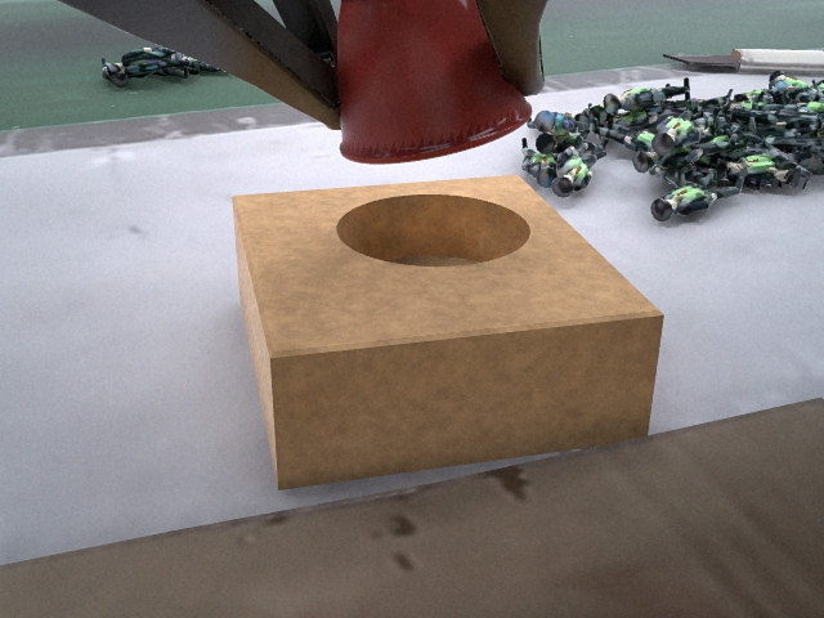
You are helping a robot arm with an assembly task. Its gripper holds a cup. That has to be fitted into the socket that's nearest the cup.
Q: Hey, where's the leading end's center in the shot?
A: (435, 132)

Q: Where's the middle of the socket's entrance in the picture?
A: (433, 227)

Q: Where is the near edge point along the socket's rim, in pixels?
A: (432, 266)

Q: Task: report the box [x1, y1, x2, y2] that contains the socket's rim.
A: [336, 194, 529, 266]

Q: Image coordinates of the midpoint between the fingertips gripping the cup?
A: (433, 91)

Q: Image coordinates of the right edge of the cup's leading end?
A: (532, 112)

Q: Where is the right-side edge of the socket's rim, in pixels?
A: (530, 229)

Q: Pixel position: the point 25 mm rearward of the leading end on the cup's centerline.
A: (409, 4)

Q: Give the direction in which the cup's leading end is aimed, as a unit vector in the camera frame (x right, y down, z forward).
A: [0.21, 0.89, 0.39]

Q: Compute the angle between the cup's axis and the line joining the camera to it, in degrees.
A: 76.3 degrees

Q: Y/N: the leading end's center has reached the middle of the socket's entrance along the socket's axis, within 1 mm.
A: no

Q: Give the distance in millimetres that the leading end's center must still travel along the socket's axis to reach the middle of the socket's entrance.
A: 20.4 mm

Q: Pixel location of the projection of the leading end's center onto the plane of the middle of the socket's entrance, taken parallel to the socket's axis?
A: (434, 227)

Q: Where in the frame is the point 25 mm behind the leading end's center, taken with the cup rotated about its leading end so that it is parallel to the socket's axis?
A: (438, 2)

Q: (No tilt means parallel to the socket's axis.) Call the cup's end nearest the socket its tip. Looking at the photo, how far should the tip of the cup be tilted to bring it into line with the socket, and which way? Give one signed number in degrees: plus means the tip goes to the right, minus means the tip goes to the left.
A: -12.7°

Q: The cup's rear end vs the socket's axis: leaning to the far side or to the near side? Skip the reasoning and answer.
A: far side

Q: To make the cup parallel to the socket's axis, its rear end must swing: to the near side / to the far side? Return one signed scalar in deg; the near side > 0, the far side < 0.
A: +2.3

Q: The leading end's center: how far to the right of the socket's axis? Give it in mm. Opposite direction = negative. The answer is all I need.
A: +0.2

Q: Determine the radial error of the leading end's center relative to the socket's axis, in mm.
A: 0.3 mm
